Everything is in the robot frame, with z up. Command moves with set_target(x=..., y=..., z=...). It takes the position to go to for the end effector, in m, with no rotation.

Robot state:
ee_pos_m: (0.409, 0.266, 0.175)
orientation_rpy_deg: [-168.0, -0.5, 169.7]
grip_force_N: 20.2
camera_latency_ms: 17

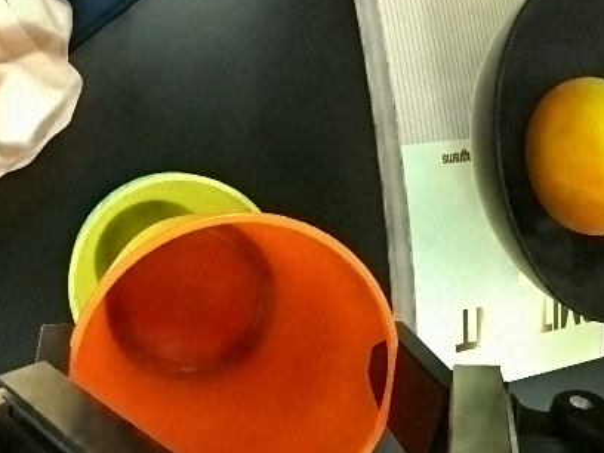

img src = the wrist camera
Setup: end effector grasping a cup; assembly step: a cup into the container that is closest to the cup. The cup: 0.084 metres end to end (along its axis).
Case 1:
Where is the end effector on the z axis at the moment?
0.175 m
